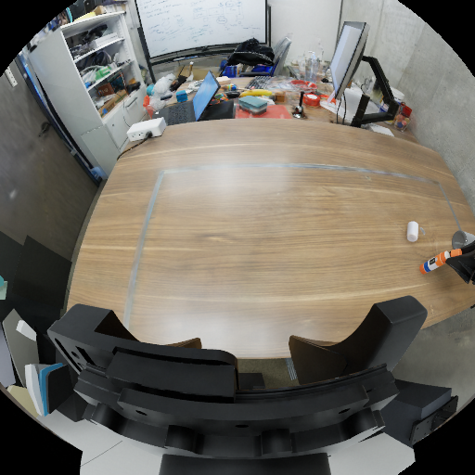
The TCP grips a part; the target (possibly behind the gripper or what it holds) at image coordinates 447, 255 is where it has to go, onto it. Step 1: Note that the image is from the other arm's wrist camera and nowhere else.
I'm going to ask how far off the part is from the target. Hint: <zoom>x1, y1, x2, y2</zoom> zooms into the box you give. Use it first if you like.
<zoom>375, 210, 475, 310</zoom>
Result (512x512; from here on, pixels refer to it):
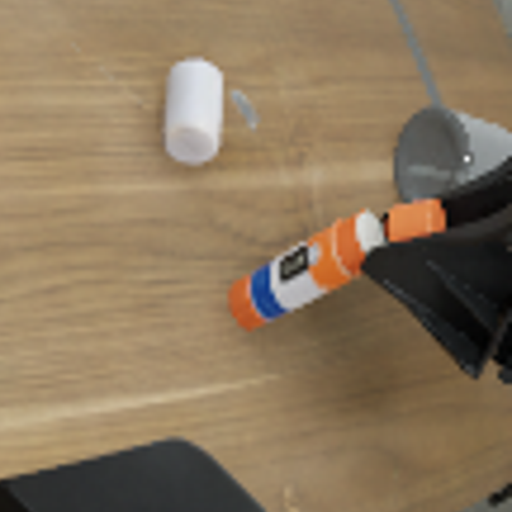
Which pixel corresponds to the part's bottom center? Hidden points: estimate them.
(396, 237)
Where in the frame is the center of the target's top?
(373, 234)
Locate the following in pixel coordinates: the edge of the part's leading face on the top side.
(392, 206)
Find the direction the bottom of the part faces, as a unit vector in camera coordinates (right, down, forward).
[-0.14, 0.18, 0.97]
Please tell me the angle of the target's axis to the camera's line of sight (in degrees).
59°
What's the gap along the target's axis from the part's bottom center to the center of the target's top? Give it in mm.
Hard to tell at this size: roughly 0 to 36 mm. A closer look would help.
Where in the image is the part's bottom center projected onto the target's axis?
(390, 223)
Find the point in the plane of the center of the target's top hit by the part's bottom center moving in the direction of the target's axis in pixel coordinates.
(379, 247)
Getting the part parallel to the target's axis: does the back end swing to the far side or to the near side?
near side
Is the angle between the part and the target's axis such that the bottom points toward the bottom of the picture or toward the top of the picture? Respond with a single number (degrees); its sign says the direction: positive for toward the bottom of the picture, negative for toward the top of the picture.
-17
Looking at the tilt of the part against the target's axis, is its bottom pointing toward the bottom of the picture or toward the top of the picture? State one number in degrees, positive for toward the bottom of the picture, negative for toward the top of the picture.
-17
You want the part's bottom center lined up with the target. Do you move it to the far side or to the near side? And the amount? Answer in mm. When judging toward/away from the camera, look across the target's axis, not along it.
Unclear from this view: somewhere between 11.0 mm to the near side and 9.0 mm to the far side. I'd look again from closer, or from another side.
